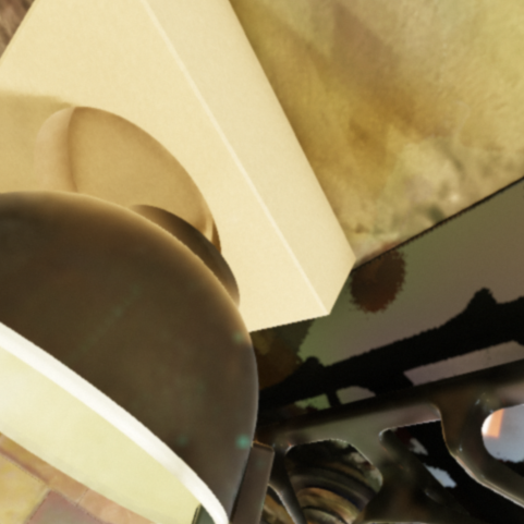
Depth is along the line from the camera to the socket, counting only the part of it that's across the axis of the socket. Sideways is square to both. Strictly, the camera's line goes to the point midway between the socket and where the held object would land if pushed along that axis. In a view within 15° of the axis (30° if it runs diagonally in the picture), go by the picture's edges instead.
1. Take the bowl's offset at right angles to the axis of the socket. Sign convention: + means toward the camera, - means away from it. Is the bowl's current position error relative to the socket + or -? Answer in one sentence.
The error is +.
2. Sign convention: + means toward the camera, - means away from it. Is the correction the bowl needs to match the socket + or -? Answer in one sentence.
The correction is -.
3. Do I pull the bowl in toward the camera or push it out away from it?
Push it out away from the camera, 37 mm.
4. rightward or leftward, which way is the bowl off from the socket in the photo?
rightward
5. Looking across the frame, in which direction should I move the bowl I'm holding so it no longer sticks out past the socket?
To the left.
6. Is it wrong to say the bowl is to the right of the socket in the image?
No
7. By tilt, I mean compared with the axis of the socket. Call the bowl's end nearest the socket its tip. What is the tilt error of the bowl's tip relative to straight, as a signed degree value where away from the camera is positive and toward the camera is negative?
-5°
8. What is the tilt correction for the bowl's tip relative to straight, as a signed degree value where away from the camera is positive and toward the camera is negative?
+5°
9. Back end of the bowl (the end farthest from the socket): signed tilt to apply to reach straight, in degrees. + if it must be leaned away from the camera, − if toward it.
-5°
